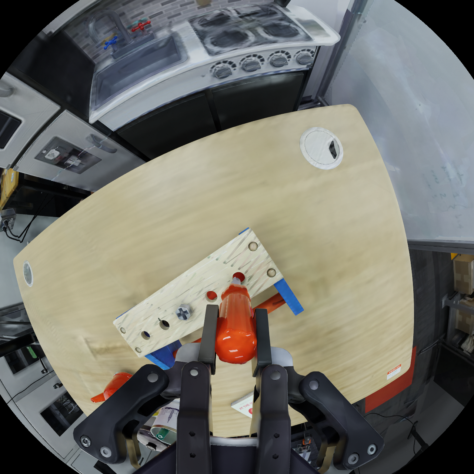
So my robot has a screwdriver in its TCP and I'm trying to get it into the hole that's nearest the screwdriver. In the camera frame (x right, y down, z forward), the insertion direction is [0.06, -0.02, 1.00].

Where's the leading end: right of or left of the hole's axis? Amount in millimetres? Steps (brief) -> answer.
Leading end at (235, 278), hole at (238, 278)
Gap along the axis ≈ 1.7 mm
Pushed straight in, it lands at (235, 278)
Its miss has a component of 2.7 px left
Scale that way ≈ 0.86 px/mm
Offset = 2.7 / 0.86 = 3.1 mm
=> left, 3.1 mm
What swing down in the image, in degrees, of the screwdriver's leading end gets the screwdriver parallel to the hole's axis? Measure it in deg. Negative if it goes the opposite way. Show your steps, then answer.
Leading end at (235, 278)
50 mm back along its center line: (236, 294)
If it were straight, that would be at (232, 291)
The difference has a component of 2.5 px down in the image
At about 1.04 px/mm, that's 2.5 / 1.04 = 2.4 mm
Its back end leans asin(2.4 / 50) = 3° that way, so its leading end points up in the image
=> 3
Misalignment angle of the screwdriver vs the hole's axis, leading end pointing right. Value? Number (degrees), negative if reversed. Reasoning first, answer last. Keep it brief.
Leading end at (235, 278)
50 mm back along its center line: (236, 294)
If it were straight, that would be at (232, 291)
The difference has a component of 3.9 px right
At about 1.11 px/mm, that's 3.9 / 1.11 = 3.5 mm
Its back end leans asin(3.5 / 50) = 4° that way, so its leading end points left
=> -4
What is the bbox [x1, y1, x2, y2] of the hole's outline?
[232, 272, 244, 284]
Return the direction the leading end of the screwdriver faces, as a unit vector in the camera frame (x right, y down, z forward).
[-0.01, -0.07, 1.00]
